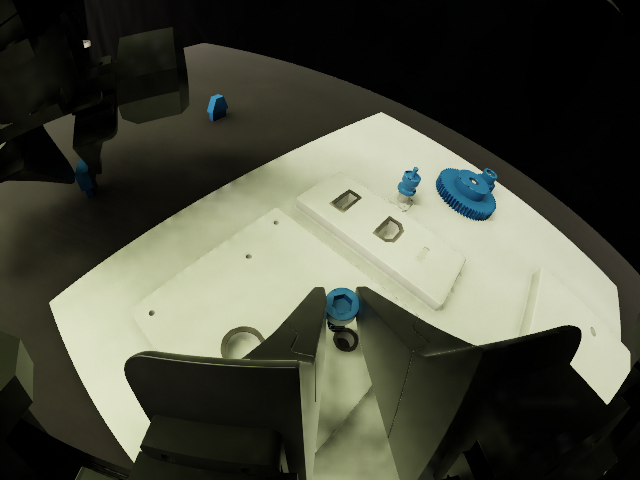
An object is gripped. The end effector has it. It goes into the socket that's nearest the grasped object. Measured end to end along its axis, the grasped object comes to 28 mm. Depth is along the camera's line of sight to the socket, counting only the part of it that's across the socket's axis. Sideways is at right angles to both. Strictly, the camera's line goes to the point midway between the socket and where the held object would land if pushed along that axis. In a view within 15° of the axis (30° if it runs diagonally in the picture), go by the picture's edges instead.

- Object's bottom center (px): [336, 323]
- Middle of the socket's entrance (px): [345, 339]
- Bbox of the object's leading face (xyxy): [327, 314, 345, 332]
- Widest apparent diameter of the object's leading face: 18 px
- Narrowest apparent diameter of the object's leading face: 17 px
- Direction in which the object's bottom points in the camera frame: [-0.03, 0.53, 0.85]
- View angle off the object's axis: 16°
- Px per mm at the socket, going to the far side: 1.9
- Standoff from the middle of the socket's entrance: 12.3 mm
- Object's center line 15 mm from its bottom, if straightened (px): [343, 309]
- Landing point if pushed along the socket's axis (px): [330, 333]
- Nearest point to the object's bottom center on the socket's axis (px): [352, 330]
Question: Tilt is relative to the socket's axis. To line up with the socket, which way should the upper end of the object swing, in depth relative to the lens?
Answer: Away from the lens
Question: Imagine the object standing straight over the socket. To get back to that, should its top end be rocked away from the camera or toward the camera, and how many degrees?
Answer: Away from the camera, 10 degrees.
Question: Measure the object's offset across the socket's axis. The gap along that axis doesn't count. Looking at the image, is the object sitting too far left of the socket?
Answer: Yes
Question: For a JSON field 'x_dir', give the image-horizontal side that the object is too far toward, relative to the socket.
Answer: left
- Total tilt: 11°
